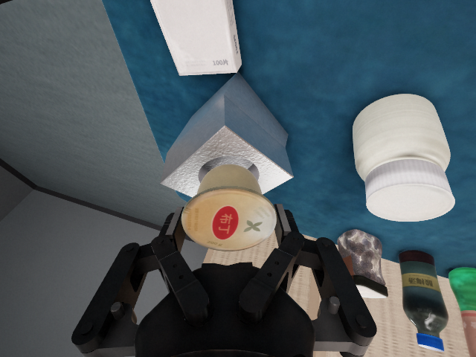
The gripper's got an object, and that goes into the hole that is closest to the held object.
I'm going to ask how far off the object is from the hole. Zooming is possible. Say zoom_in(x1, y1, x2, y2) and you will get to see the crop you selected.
zoom_in(160, 140, 280, 260)
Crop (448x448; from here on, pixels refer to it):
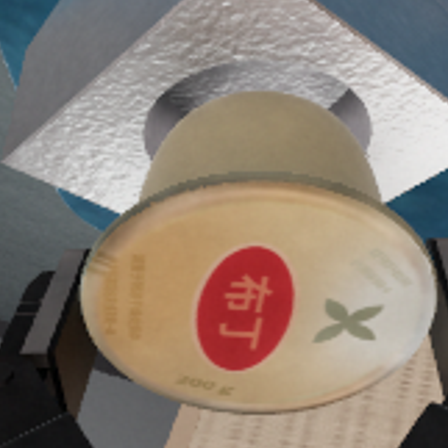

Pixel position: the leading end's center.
(261, 169)

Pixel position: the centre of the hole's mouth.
(258, 140)

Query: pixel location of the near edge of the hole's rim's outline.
(255, 60)

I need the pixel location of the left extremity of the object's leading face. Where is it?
(161, 171)

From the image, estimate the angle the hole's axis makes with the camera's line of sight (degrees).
51°

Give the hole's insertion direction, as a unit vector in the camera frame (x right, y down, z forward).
[-0.06, -0.78, 0.62]

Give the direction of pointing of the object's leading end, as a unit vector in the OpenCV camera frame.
[-0.03, -0.61, 0.79]

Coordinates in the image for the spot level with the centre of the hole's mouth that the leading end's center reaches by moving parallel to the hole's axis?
(260, 140)

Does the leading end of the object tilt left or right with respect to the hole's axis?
right

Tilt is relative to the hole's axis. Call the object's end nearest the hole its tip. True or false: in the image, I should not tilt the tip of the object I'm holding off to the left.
False

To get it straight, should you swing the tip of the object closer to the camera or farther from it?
closer

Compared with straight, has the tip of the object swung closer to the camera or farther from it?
farther

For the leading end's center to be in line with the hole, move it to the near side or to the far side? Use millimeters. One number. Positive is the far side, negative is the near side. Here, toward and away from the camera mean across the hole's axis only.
0
